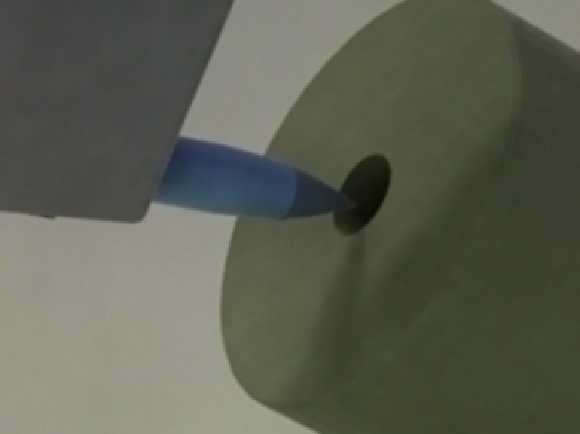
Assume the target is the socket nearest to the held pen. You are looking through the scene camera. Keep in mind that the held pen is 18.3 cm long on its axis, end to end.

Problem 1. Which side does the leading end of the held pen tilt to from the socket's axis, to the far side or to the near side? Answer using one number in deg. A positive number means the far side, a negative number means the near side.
9
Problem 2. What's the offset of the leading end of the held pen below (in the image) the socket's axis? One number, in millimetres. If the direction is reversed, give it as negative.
1.2
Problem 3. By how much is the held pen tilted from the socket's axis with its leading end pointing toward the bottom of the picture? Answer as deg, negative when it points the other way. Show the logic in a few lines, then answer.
Leading end at [355, 204]
20 mm back along its center line: [189, 174]
If it were straight, that would be at [195, 118]
The difference has a component of 52.5 px toward the bottom of the picture
At about 10.42 px/mm, that's 52.5 / 10.42 = 5.0 mm
Its tail end leans asin(5.0 / 20) = 14° that way, so its leading end points toward the top of the picture
Answer: -14
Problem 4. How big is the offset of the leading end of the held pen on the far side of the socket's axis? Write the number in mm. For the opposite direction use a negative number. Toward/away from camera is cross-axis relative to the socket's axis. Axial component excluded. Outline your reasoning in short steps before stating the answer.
Leading end at [355, 204], socket at [361, 194]
Gap along the axis ≈ 1.4 mm
Pushed straight in, it lands at [365, 210]
Its miss has a component of 11.3 px to the near side
Scale that way ≈ 4.93 px/mm
Offset = 11.3 / 4.93 = 2.3 mm
Answer: -2.3
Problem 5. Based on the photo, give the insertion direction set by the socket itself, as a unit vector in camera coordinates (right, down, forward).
[0.79, 0.41, 0.46]
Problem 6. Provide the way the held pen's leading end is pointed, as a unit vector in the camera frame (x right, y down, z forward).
[0.82, 0.14, 0.56]
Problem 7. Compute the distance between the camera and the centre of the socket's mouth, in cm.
41.8 cm
